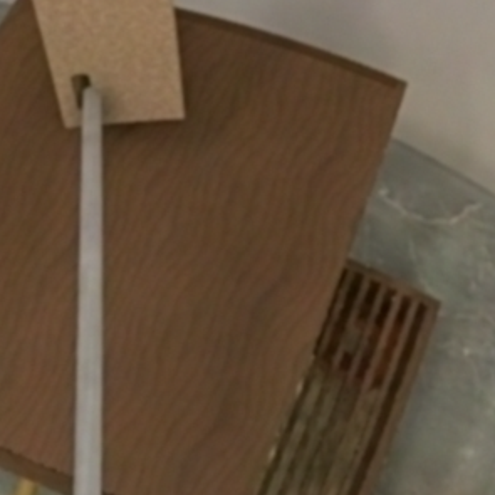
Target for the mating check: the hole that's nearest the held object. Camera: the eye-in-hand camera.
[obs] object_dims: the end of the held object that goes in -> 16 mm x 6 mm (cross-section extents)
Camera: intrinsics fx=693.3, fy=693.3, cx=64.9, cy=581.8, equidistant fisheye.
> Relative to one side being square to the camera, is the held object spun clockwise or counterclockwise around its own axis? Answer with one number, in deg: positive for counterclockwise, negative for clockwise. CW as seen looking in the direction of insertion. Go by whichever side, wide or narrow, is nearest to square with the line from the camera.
+1

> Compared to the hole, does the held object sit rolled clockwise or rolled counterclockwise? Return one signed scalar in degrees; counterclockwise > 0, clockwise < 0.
-9

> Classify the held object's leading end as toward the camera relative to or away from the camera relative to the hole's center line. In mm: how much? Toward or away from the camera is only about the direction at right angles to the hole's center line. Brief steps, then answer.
Leading end at (92,104), hole at (83,92)
Gap along the axis ≈ 5.1 mm
Pushed straight in, it lands at (92,97)
Its miss has a component of 4.3 px away from the camera
Scale that way ≈ 2.16 px/mm
Offset = 4.3 / 2.16 = 2.0 mm
=> 2.0 mm away

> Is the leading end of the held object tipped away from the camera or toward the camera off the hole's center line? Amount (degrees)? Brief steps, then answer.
If it were straight, the held object would be seen about 33° from end-on
It's seen about 35° from end-on
Its tail end leans 35 - 33 = 2° away from the camera, so its leading end points toward the camera
=> 2 deg toward

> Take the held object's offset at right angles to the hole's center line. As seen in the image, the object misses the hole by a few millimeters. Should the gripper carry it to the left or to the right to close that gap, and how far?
To the left, 3.5 mm

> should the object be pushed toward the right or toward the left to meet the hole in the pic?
toward the left
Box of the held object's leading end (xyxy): [83, 86, 100, 120]
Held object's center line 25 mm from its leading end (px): (92,143)
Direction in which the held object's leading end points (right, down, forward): [0.03, -0.96, 0.27]
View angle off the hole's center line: 32 deg
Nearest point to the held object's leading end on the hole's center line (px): (82,99)
